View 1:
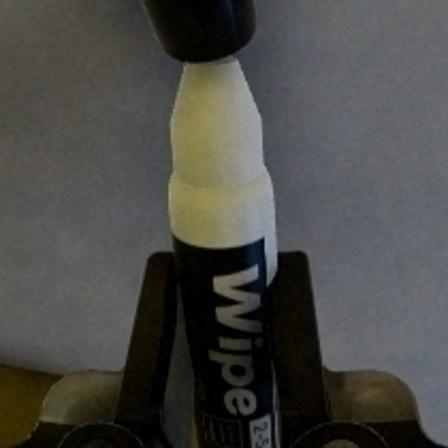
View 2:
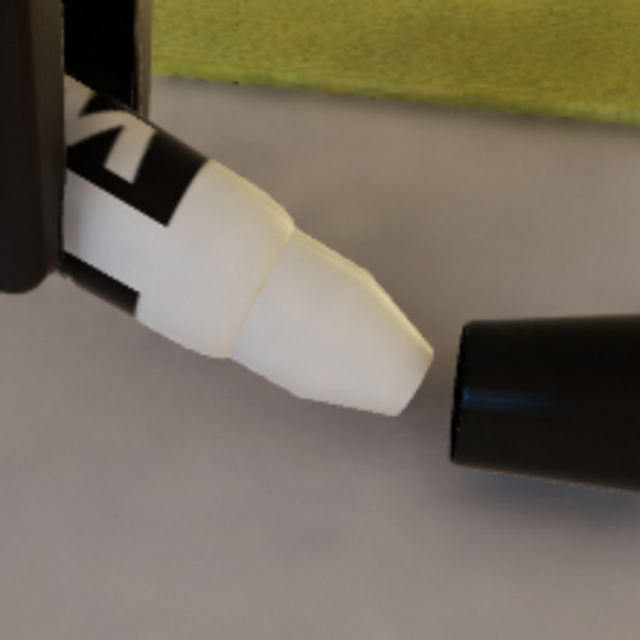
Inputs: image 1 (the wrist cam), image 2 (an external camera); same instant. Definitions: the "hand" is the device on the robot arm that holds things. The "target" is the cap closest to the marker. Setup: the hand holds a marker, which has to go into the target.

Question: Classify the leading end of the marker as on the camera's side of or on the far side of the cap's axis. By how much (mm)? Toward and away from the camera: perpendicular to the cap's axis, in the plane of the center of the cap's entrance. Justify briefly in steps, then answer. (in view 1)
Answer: View 1: leading end at [211, 60], cap at [208, 30]
View 2: leading end at [413, 383], cap at [460, 394]
Let g be the gap along the axis, d the offset away from view 1's camera, and s the offset to the right in view 1
s ≈ -0.7 mm
In view 1 it looks 4.6 mm out along the axis: 0.83 g - 0.56 d = 4.6
In view 2 it looks 5.1 mm out along the axis: 1.0 g + 0.05 d - 0.05 s = 5.1
Solving: g = 5.1 mm, d = -0.7 mm
So: camera's side, 0.7 mm
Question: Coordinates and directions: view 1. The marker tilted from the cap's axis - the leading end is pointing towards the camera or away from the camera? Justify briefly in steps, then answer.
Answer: Leading end at [211, 60]
50 mm back along its center line: [230, 321]
If it were straight, that would be at [261, 236]
The difference has a component of 88.7 px towards the camera
At about 4.14 px/mm, that's 88.7 / 4.14 = 21.4 mm
Its back end leans asin(21.4 / 50) = 25° that way, so its leading end points away from the camera
So: away
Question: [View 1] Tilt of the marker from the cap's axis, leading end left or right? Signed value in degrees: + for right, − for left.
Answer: 11
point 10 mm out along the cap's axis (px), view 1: [221, 79]
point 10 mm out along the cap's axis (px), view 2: [367, 389]
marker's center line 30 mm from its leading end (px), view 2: [162, 235]
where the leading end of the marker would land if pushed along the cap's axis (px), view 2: [461, 385]
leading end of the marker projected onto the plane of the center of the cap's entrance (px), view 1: [204, 34]
